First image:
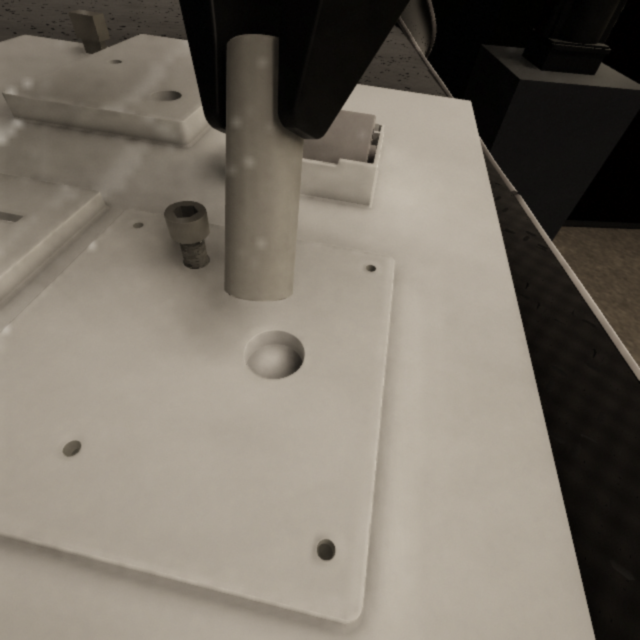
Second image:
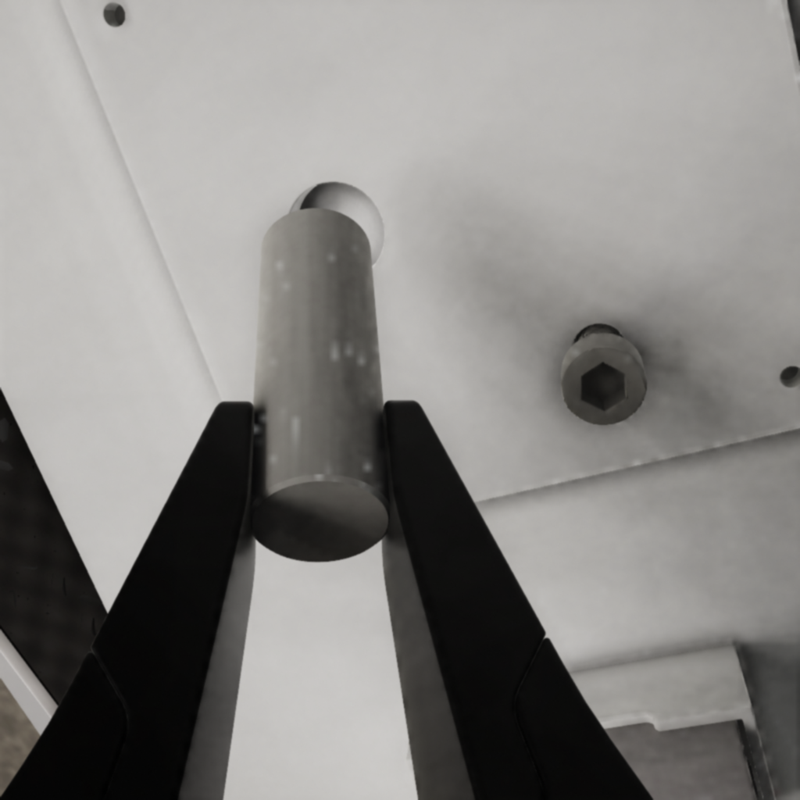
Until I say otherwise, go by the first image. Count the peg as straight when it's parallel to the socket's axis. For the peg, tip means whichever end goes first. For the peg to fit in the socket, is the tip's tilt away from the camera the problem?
No
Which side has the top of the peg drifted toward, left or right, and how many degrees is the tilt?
Right, 5°
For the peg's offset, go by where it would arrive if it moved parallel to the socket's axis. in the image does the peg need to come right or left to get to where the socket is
right
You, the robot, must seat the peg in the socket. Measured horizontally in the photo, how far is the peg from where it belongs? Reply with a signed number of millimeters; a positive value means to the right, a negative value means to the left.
-3.2 mm
